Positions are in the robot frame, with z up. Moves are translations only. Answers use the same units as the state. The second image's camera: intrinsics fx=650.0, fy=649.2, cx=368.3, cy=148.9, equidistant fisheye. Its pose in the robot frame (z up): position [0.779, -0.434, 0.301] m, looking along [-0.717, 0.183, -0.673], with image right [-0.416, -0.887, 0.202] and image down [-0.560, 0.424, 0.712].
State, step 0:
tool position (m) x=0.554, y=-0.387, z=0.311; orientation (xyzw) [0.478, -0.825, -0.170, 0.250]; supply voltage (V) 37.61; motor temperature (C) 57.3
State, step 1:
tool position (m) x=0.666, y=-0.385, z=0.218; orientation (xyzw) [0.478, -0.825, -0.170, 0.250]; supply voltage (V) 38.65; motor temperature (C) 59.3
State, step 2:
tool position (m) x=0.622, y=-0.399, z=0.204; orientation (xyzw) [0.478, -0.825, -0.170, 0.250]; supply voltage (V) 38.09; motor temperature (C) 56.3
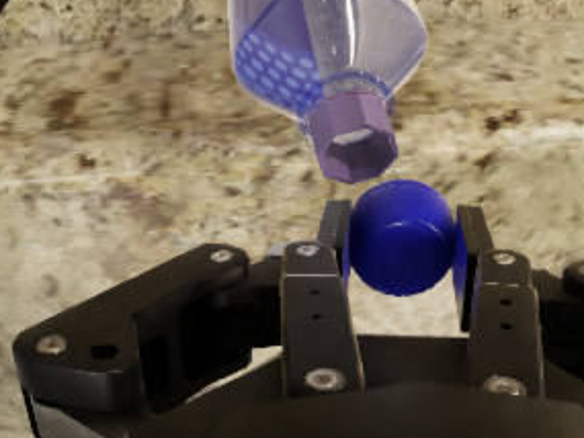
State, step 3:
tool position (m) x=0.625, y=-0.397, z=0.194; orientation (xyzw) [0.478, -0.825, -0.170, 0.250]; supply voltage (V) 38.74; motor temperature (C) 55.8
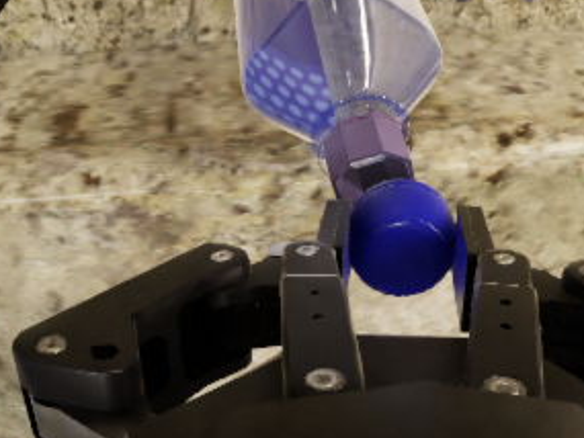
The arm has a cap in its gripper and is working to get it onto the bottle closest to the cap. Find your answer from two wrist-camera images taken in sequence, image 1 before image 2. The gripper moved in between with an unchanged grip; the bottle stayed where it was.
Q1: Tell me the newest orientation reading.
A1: [0.478, -0.825, -0.170, 0.250]
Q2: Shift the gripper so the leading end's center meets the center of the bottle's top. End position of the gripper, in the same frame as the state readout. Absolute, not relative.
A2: x=0.635, y=-0.395, z=0.184
